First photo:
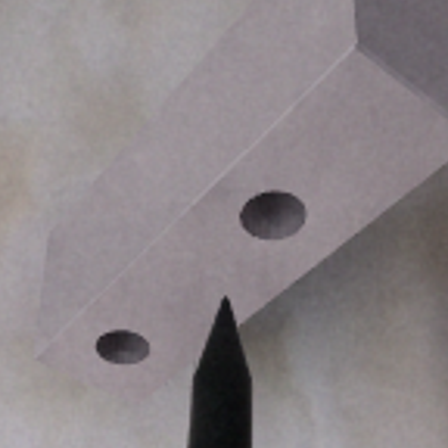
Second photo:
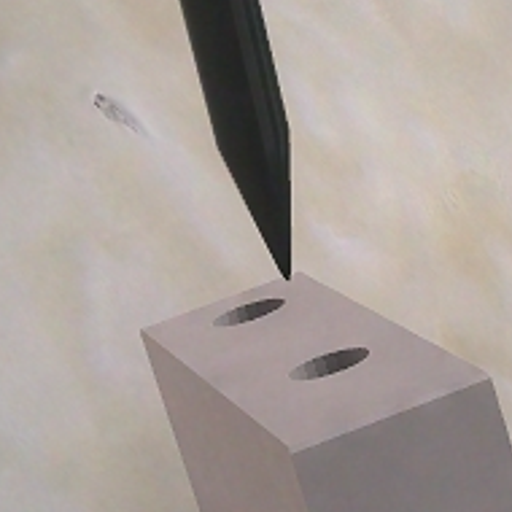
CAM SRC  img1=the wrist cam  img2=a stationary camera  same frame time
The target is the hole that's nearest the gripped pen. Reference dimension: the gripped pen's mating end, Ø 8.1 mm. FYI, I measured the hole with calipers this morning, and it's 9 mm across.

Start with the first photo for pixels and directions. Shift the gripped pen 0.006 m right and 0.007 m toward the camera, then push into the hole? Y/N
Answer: No. Swing the gripped pen's rear end 4.0° away from the camera, pivoting on its leading end. Then make that move, and push it straight in.
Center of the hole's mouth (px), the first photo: (273, 216)
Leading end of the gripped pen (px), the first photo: (225, 296)
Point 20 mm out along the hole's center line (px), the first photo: (275, 333)
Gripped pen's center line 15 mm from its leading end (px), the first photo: (222, 379)
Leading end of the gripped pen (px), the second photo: (288, 281)
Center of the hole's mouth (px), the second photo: (328, 364)
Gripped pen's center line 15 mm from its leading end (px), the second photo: (255, 147)
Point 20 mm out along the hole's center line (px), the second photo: (271, 185)
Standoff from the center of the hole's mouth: 0.008 m
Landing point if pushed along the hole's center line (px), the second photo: (310, 348)
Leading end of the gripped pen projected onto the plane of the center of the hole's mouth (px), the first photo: (226, 253)

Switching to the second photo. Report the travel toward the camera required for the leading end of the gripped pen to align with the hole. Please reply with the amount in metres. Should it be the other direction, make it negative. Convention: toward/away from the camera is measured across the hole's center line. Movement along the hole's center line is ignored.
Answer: 0.009

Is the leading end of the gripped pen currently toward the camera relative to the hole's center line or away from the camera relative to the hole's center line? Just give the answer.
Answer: Away
